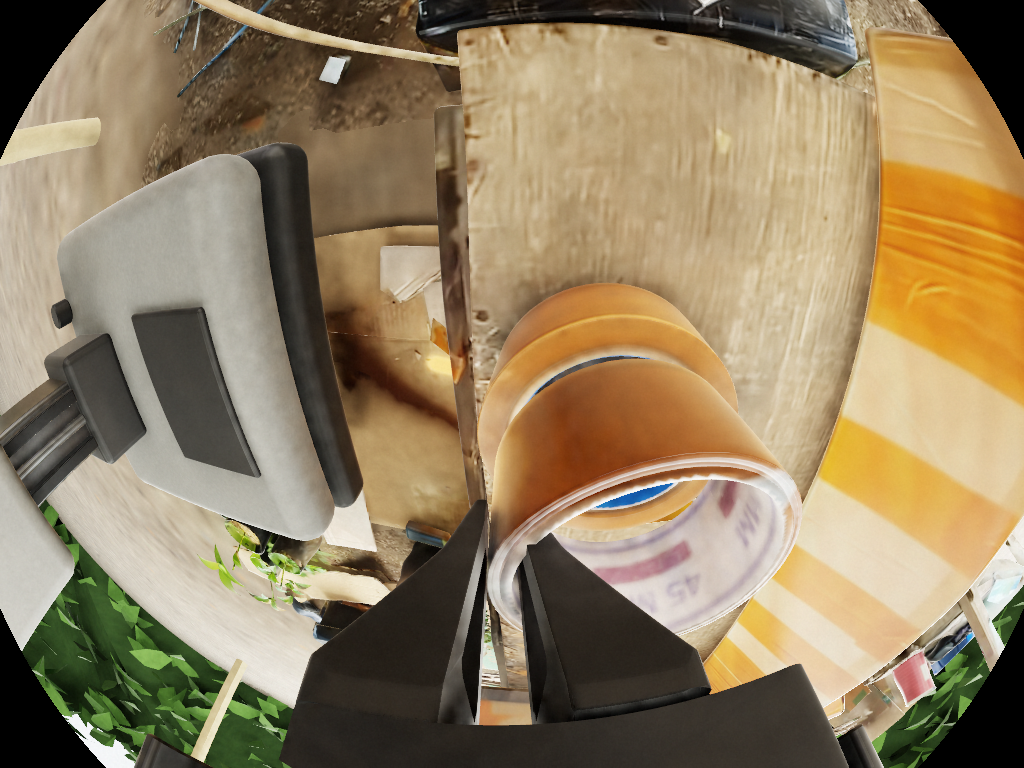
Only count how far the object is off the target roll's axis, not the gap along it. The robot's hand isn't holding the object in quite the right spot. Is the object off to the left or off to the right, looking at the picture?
It's off to the right.

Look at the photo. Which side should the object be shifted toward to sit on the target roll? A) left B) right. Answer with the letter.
A

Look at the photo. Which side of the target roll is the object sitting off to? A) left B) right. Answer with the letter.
B

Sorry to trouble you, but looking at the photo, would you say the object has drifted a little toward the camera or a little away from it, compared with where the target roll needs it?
toward

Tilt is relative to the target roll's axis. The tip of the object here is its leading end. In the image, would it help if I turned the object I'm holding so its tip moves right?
Yes

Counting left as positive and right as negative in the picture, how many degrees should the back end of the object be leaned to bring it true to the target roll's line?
4.3°

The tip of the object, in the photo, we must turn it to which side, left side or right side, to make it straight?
right
